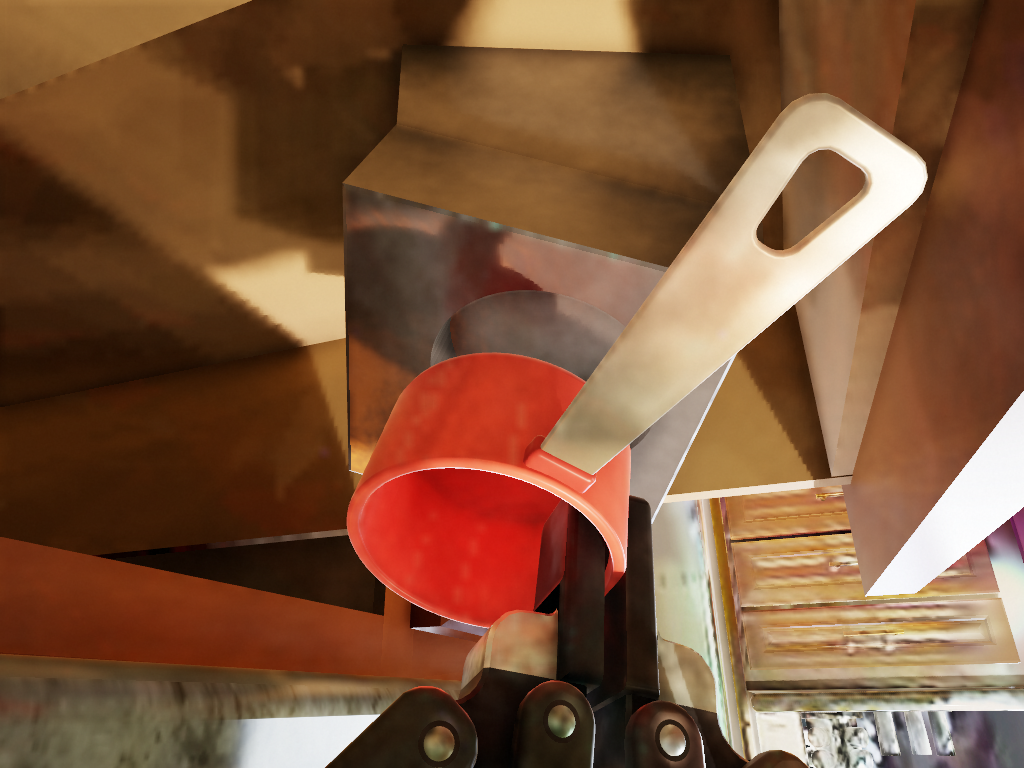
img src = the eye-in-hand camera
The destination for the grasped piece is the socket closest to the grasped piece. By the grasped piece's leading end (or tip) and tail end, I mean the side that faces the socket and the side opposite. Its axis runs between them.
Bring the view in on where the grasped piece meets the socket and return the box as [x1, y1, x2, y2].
[220, 188, 800, 768]
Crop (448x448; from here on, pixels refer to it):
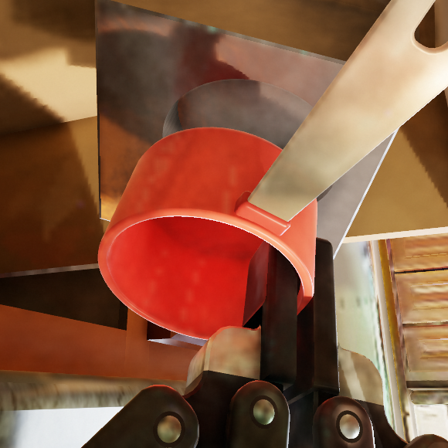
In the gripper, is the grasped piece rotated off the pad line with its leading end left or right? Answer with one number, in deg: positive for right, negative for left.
7
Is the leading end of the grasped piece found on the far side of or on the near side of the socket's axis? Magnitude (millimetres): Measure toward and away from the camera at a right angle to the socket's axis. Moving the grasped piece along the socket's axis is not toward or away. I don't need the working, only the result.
4.3 mm to the near side
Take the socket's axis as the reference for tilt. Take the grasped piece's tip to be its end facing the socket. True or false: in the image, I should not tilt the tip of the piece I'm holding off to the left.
True
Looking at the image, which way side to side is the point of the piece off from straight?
Left
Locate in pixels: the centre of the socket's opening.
[248, 154]
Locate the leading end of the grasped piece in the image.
[225, 193]
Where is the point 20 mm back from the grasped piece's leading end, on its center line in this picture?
[211, 248]
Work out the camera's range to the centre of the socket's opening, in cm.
17.2 cm
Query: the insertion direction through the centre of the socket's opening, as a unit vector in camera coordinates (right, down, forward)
[0.23, -0.65, 0.72]
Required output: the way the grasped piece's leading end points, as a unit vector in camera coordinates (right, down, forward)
[0.17, -0.66, 0.73]
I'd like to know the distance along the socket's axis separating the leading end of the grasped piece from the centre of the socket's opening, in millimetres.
22.6
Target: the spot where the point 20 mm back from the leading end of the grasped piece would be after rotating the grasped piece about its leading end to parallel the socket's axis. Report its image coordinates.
[207, 248]
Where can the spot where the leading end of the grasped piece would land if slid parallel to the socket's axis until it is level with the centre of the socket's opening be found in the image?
[241, 142]
